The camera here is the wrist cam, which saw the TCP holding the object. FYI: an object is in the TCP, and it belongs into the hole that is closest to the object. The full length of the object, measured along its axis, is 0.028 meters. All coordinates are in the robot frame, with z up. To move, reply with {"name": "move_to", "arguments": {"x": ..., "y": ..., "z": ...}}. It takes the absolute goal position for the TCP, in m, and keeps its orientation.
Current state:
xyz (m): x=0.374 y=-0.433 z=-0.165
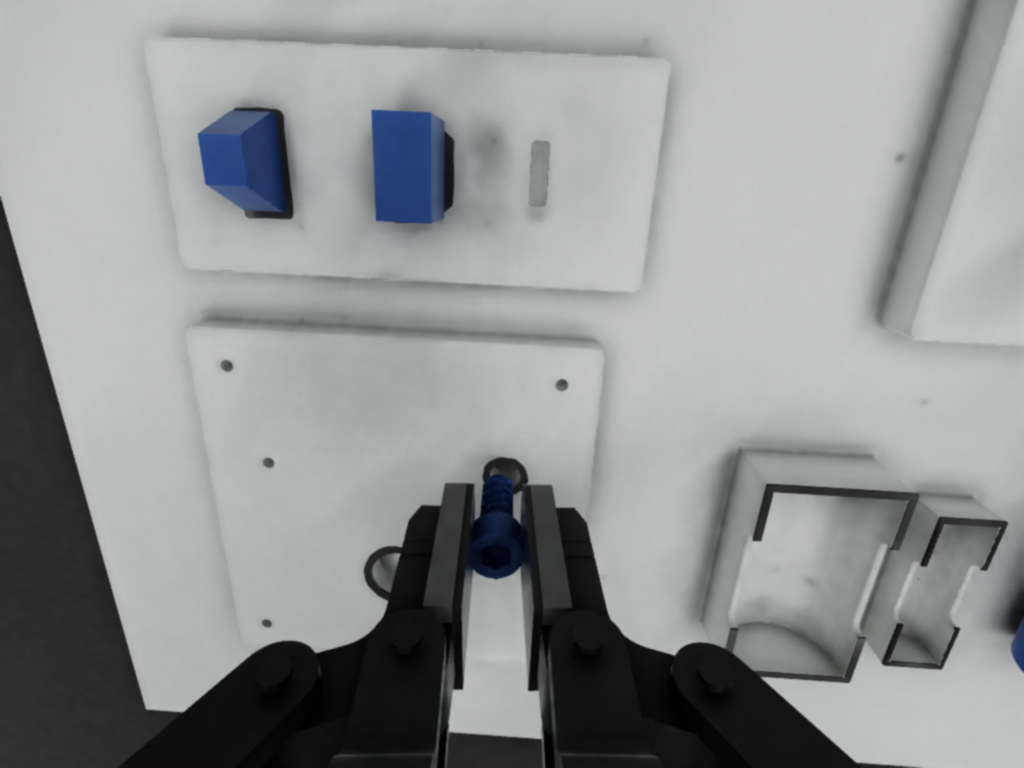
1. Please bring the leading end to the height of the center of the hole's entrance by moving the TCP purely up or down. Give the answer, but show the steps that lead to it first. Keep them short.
Now at x=0.374 y=-0.433 z=-0.165
Move by x=0.000 y=0.000 z=-0.008
x: 0.374 + 0.000 = 0.374
y: -0.433 + 0.000 = -0.433
z: -0.165 - 0.008 = -0.173
Answer: {"name": "move_to", "arguments": {"x": 0.374, "y": -0.433, "z": -0.173}}
